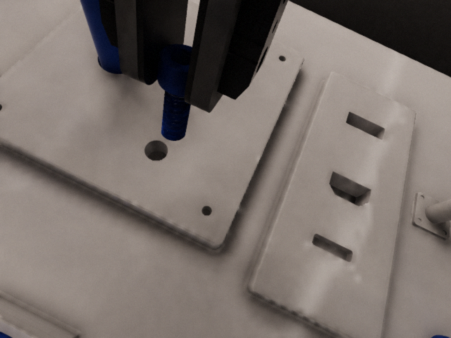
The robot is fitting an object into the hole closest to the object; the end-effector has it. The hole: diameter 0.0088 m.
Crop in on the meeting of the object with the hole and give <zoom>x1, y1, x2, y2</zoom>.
<zoom>100, 20, 290, 210</zoom>
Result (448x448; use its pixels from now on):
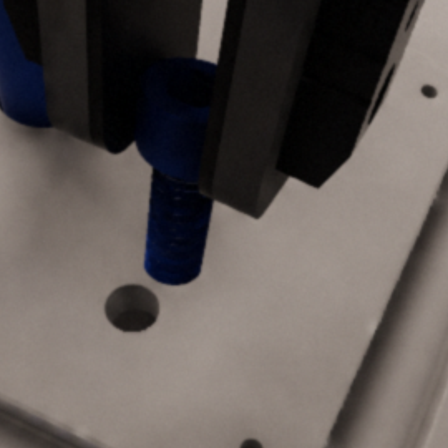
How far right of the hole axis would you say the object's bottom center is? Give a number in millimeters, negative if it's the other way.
+6.5
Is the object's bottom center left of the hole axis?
no
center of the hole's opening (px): (132, 307)
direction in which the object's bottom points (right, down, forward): [-0.24, 0.59, 0.77]
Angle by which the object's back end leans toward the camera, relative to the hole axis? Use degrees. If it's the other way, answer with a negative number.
-13
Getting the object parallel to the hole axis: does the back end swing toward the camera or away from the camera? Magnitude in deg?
13° toward
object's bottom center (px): (172, 266)
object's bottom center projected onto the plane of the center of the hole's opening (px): (172, 325)
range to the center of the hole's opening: 11.5 cm
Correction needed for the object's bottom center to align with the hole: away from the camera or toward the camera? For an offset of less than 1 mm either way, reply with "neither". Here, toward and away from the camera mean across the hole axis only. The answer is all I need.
away
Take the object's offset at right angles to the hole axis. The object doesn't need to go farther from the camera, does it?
Yes, it does.
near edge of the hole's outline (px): (133, 331)
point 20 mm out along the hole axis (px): (124, 244)
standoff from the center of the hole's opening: 20.0 mm
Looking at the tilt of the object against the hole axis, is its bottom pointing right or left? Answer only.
left
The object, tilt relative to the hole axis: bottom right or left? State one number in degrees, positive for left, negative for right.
+6
